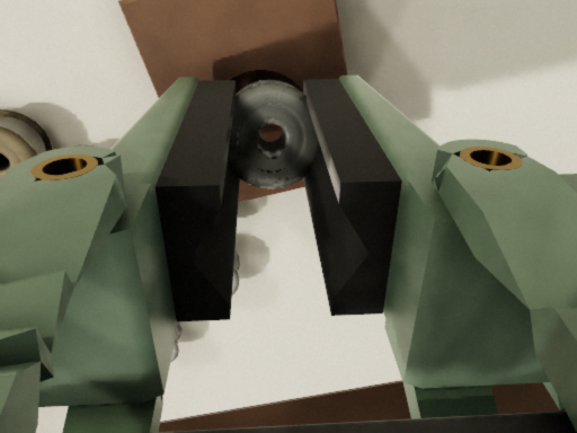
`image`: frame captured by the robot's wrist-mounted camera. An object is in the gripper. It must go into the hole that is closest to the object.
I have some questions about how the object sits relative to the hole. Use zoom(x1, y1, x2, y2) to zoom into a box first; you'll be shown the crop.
zoom(140, 10, 370, 240)
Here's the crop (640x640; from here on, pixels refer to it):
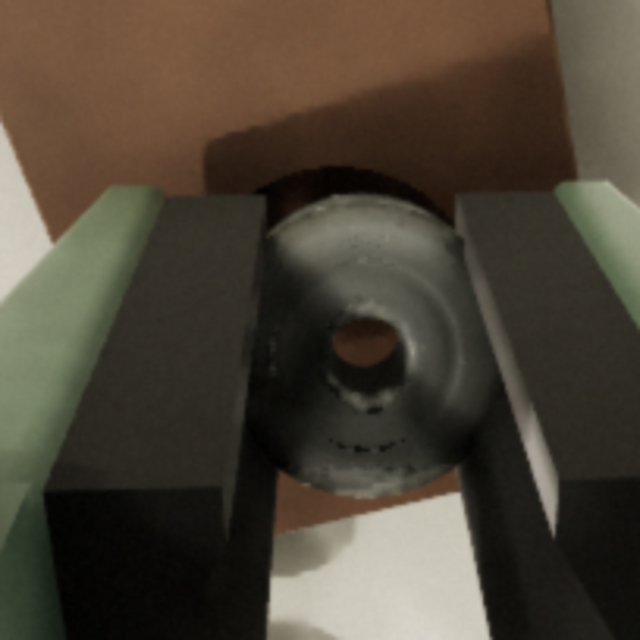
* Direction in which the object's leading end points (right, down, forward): [-0.06, -0.34, 0.94]
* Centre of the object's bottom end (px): [363, 331]
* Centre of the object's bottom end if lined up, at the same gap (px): [340, 340]
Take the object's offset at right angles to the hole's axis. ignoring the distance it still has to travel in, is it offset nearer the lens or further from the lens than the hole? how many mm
nearer the lens, 0.7 mm
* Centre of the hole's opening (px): [338, 308]
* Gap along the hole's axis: 6.3 mm
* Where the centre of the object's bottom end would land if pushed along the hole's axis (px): [360, 300]
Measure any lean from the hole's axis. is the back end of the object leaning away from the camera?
no
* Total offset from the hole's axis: 2.0 mm
